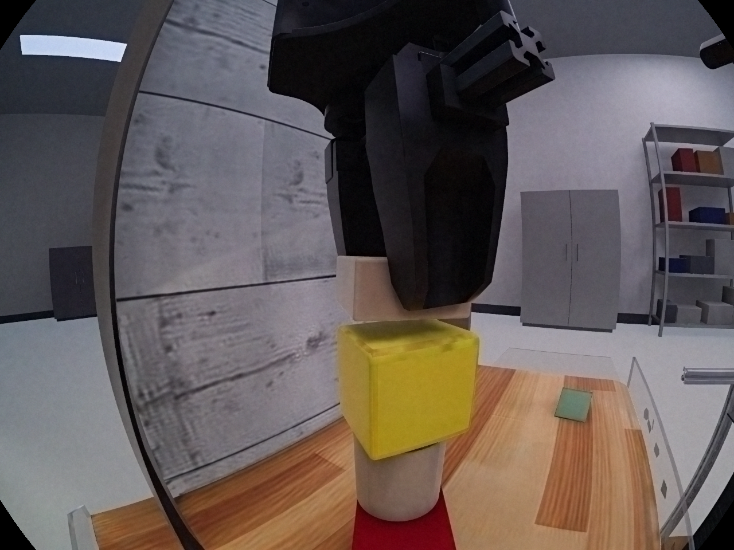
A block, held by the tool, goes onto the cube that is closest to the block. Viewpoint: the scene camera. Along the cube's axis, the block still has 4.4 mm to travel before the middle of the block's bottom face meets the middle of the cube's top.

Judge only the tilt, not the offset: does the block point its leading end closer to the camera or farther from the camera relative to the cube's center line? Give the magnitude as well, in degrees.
Closer, 1°
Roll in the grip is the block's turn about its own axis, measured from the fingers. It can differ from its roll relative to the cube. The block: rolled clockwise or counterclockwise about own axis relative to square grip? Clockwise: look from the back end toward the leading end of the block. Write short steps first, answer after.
Across its leading end, its midline runs from [342, 309] to [443, 308]
Square in the fingers, that would run from [343, 310] to [440, 307]
So it's rolled about 6° clockwise
Answer: Clockwise
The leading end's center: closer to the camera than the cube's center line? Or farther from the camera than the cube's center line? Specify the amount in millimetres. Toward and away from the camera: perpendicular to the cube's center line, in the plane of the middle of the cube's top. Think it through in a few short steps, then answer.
Leading end at [395, 309], cube at [404, 328]
Gap along the axis ≈ 4.4 mm
Pushed straight on, it lands at [395, 324]
Its miss has a component of 3.8 px farther from the camera
Scale that way ≈ 0.93 px/mm
Offset = 3.8 / 0.93 = 4.1 mm
Answer: Farther, 4.1 mm
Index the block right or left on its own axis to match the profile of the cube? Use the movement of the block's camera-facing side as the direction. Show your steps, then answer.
Across its leading end, its midline runs from [342, 309] to [443, 308]
Matched to the cube, that would run from [343, 310] to [440, 307]
So it's rolled about 6° left
Answer: Right
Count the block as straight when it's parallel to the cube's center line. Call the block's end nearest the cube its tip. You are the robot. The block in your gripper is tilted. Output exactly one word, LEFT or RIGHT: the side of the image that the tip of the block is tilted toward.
LEFT
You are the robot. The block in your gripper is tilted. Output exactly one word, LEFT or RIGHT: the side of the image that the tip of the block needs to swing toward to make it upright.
RIGHT
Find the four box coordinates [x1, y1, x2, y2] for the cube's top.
[337, 313, 482, 352]
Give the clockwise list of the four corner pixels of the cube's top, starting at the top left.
[337, 322], [425, 313], [482, 333], [370, 352]
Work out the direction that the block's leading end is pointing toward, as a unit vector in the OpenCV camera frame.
[-0.04, 1.00, 0.06]
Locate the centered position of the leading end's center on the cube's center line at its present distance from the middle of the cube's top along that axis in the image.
[404, 312]
